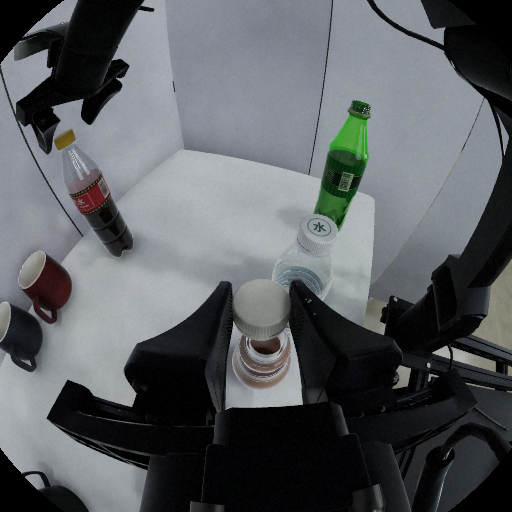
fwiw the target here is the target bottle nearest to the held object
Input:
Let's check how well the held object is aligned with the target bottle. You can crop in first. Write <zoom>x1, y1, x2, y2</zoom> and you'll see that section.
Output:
<zoom>200, 270, 310, 380</zoom>
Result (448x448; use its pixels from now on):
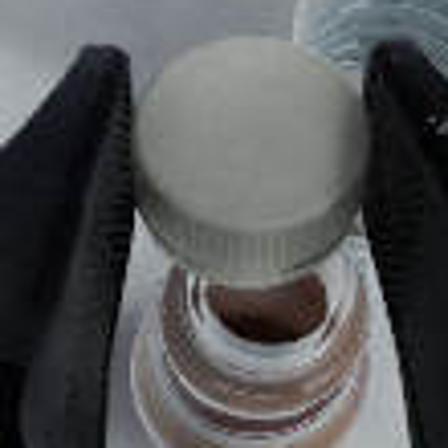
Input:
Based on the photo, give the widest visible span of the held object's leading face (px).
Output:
223
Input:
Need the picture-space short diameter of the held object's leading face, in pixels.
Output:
190
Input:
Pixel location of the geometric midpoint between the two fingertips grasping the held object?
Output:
(248, 93)
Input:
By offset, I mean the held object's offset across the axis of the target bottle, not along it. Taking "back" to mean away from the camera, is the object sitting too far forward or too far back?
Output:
too far back
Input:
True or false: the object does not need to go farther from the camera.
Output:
True
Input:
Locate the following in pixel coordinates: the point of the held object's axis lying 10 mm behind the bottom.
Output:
(250, 148)
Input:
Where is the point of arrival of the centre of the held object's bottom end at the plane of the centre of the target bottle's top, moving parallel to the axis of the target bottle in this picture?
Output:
(246, 211)
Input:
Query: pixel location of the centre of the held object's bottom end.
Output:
(248, 186)
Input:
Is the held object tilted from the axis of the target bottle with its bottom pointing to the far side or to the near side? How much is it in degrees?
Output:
10° to the near side
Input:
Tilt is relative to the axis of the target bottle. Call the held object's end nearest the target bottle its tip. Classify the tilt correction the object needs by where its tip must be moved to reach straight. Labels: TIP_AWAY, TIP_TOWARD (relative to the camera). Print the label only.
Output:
TIP_AWAY
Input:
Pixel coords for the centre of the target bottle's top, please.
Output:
(272, 275)
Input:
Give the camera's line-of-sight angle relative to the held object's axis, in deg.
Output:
31
